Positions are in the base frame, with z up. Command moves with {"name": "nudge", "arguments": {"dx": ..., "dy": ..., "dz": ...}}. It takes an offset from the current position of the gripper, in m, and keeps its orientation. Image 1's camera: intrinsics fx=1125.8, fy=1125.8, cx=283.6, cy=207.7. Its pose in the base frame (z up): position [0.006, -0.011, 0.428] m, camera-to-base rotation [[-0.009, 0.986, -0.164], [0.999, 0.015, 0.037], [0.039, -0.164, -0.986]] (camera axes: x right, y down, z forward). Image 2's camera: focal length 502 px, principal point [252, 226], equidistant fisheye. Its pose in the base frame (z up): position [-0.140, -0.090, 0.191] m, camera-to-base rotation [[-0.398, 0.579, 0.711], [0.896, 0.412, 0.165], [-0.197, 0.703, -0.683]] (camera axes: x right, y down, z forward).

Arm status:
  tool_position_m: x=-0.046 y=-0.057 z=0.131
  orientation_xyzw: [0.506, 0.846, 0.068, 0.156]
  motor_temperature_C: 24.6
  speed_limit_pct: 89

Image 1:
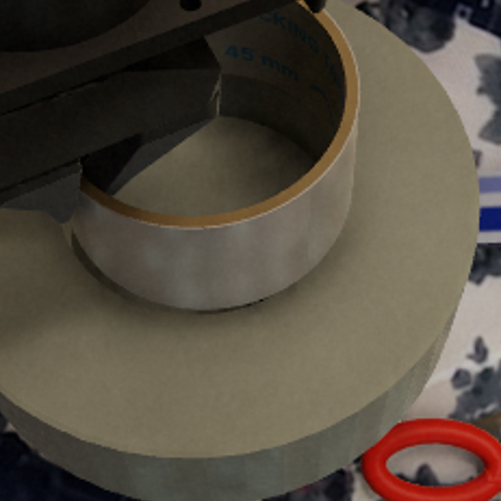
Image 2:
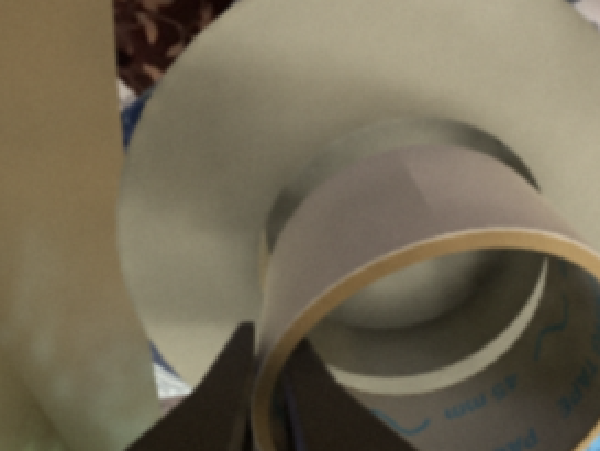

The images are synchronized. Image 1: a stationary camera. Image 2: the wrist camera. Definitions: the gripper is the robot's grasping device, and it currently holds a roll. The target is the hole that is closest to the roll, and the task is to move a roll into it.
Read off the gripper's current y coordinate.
-0.057 m
